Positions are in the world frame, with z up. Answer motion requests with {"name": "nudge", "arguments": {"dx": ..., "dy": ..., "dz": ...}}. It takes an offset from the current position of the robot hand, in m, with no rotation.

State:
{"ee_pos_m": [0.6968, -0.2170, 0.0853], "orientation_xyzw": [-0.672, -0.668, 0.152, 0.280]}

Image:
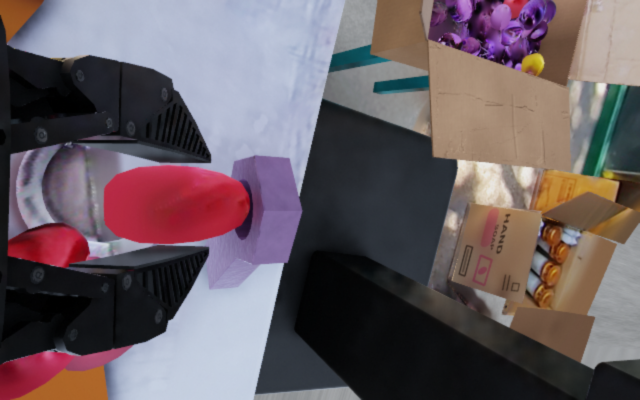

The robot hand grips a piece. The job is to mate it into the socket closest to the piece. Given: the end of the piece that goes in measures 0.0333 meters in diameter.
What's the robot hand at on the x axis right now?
0.6968 m
